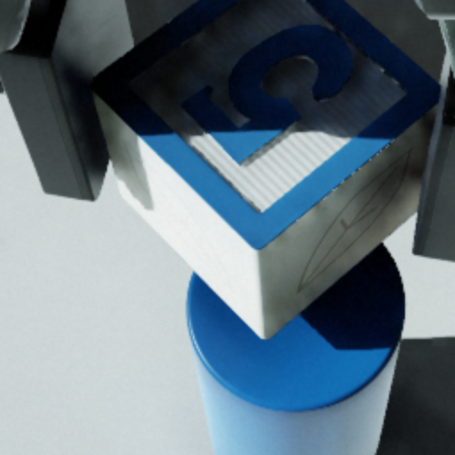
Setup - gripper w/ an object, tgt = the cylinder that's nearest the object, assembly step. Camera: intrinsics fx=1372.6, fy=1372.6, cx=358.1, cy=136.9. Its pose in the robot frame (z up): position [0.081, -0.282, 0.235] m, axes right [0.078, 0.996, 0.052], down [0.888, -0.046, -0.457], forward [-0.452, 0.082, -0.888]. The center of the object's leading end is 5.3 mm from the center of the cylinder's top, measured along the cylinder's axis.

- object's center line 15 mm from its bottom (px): (272, 145)
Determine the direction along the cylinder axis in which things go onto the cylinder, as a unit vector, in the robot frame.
[0.00, 0.00, -1.00]
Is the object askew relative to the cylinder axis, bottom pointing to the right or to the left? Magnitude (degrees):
1° right
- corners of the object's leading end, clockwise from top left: (117, 192), (284, 62), (430, 201), (262, 345)
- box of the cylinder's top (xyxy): [184, 200, 407, 410]
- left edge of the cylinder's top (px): (184, 300)
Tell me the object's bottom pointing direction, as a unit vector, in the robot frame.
[0.01, 0.01, -1.00]
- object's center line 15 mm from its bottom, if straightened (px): (274, 146)
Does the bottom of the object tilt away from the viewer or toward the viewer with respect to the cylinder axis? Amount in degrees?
1° toward
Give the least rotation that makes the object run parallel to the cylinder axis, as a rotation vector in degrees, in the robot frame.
[-1, 1, 0]
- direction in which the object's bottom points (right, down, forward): [-0.04, 0.47, 0.88]
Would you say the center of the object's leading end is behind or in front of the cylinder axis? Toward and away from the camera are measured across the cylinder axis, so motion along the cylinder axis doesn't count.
behind
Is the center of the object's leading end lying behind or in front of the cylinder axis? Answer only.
behind
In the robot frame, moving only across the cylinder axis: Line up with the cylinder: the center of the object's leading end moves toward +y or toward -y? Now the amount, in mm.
2.3 mm +y
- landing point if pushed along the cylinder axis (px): (274, 212)
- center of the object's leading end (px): (274, 196)
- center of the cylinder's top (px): (296, 301)
